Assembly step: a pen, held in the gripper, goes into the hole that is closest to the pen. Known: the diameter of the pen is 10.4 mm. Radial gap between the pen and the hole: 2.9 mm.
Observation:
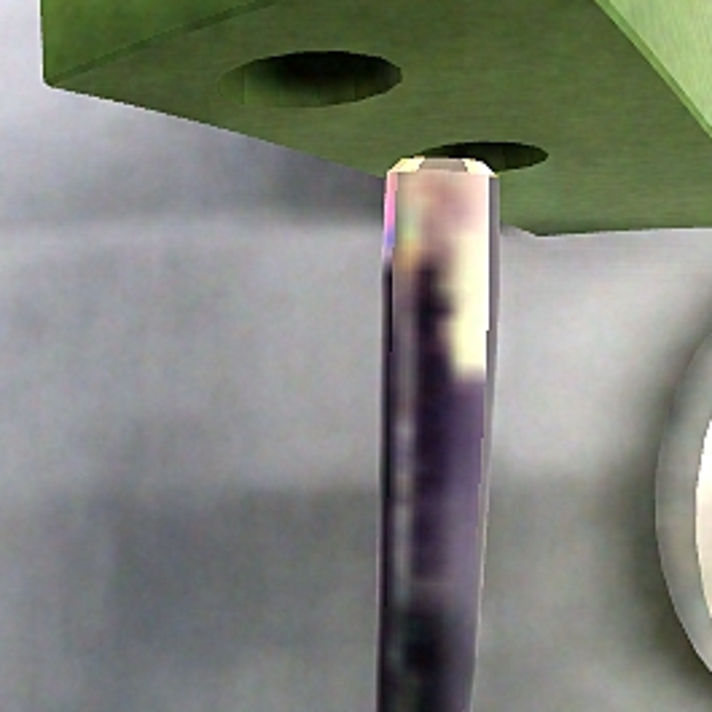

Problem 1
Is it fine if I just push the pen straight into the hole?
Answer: No. Tilt the pen's back end 5 degrees right and 8 degrees towards the camera, pivoting on its leading end. Move the pen 10.8 mm left. Then guide it straight in.
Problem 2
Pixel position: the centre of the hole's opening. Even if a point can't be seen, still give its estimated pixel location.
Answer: [308, 82]
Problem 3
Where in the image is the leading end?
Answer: [442, 162]
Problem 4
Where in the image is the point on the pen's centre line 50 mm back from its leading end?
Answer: [423, 695]
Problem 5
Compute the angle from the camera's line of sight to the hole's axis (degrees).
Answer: 71 degrees
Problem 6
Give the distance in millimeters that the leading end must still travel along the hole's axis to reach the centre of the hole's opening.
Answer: 8.4 mm
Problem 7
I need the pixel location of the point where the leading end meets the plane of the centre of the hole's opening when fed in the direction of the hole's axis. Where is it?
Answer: [435, 73]
